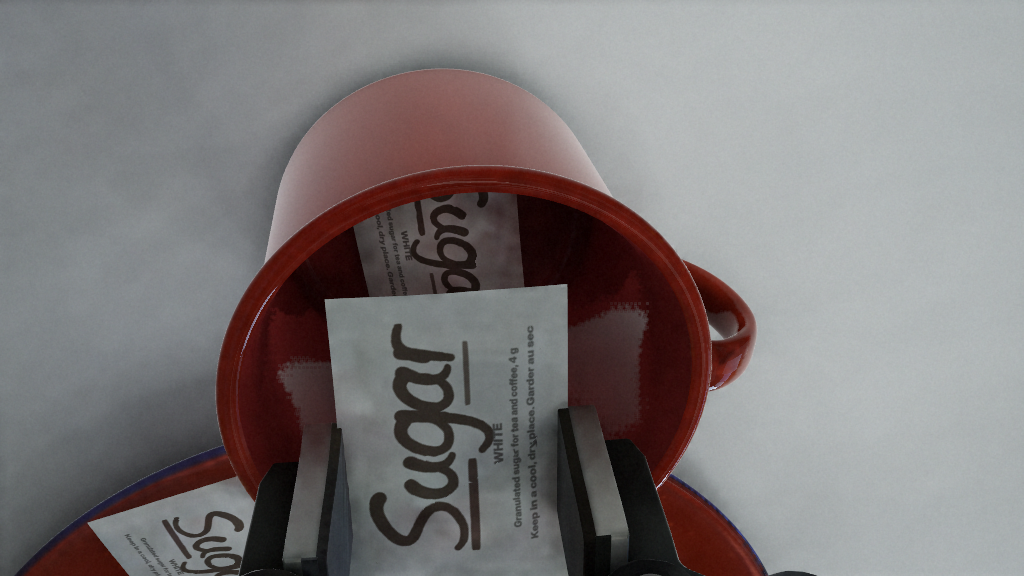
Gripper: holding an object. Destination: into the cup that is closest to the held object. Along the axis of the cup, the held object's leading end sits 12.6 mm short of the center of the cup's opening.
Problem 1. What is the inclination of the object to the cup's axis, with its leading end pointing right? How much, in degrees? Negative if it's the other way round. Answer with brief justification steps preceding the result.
Leading end at (458, 436)
10 mm back along its center line: (465, 471)
If it were straight, that would be at (465, 474)
The difference has a component of 1.0 px right
At about 6.24 px/mm, that's 1.0 / 6.24 = 0.2 mm
Its rear end leans asin(0.2 / 10) = 1° that way, so its leading end points left
Answer: -1

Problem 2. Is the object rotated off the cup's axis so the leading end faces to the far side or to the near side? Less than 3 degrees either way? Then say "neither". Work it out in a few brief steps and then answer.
If it were straight, the object would be seen about 38° from end-on
It's seen about 34° from end-on
Its rear end leans 38 - 34 = 4° to the near side, so its leading end points to the far side
Answer: Far side
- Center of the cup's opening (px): (473, 404)
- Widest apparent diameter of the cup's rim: 461 px
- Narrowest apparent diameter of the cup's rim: 375 px
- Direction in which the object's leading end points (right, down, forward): [-0.16, -0.42, 0.89]
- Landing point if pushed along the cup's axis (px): (451, 393)
